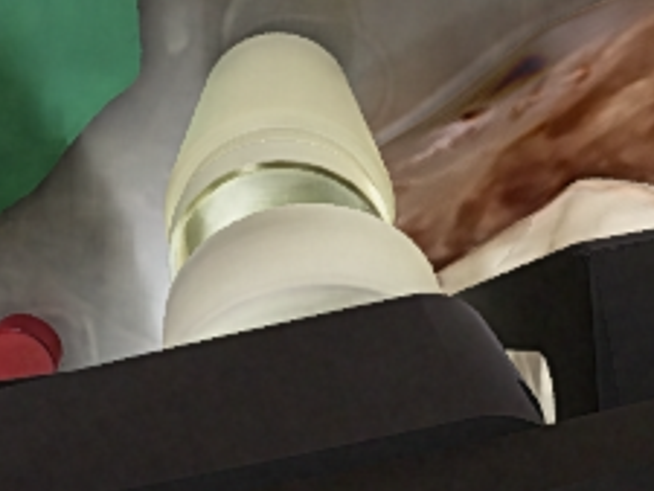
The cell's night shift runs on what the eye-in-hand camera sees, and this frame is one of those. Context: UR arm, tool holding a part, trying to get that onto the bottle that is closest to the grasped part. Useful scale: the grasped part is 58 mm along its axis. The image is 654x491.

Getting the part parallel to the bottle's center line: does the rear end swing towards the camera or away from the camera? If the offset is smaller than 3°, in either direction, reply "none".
towards

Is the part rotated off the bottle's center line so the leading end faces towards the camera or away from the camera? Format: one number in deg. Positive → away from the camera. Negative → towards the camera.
-7.0

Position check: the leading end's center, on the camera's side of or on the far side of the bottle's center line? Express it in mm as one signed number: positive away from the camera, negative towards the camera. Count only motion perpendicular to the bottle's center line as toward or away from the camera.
2

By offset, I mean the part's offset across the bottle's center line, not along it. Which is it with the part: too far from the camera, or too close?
Too far from the camera, 2 mm.
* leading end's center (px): (304, 325)
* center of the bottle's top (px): (280, 268)
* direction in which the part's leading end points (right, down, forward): [-0.14, -0.67, 0.73]
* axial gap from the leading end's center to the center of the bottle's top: 21 mm
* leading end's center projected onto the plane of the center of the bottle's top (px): (299, 275)
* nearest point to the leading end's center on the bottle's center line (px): (282, 317)
